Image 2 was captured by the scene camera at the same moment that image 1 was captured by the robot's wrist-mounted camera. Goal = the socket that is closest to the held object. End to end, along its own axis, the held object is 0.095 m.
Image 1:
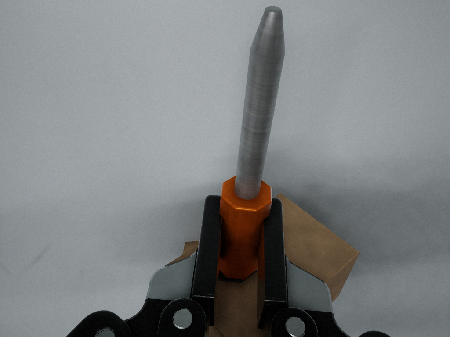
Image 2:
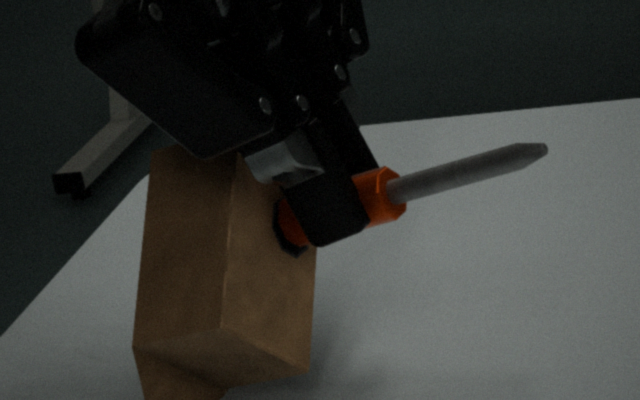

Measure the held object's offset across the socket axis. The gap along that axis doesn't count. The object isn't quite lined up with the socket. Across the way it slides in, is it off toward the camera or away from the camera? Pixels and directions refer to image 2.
toward
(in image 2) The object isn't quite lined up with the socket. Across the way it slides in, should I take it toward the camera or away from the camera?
away
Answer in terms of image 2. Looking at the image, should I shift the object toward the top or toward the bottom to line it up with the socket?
Shift it toward the bottom of the image.
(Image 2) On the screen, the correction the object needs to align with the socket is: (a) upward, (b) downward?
(b) downward
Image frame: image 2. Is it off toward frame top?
Yes
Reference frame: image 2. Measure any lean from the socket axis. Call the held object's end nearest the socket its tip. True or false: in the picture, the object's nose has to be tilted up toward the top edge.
True
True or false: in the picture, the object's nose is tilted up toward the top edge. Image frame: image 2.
False
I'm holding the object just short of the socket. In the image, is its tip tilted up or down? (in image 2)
Down
